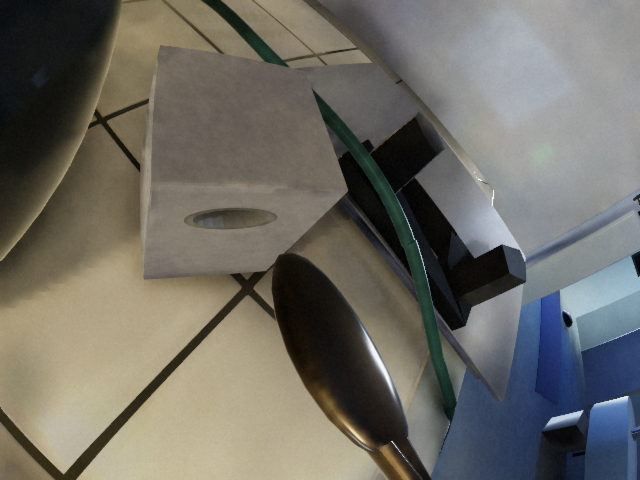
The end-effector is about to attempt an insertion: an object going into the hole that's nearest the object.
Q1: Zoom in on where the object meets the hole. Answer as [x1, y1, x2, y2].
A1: [110, 120, 470, 480]
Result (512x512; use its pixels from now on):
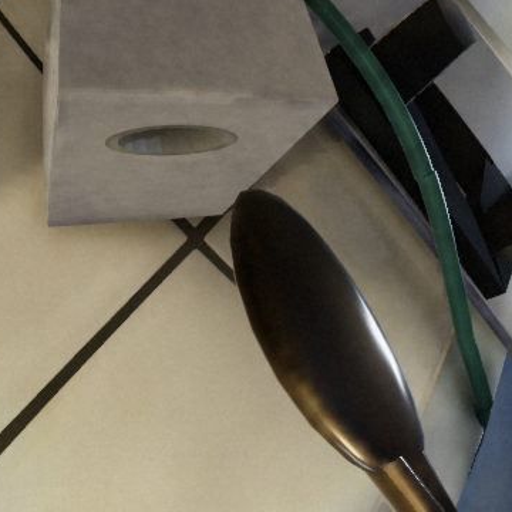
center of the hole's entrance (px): (174,141)
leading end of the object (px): (250,189)
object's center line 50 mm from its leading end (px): (372,432)
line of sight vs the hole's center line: 63°
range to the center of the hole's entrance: 9.4 cm
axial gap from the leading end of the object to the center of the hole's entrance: 12.7 mm
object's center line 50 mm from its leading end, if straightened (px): (317,444)
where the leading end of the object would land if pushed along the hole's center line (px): (237,131)
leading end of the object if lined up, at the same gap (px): (184,200)
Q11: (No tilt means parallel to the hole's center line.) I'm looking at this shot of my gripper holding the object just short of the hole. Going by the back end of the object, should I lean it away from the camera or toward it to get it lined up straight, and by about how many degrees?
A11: Away from the camera, 16°
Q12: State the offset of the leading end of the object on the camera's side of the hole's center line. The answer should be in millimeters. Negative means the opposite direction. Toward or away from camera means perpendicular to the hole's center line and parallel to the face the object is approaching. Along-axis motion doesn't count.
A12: -1.6
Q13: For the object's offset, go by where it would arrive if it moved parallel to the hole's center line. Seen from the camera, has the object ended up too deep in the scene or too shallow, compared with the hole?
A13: Too deep
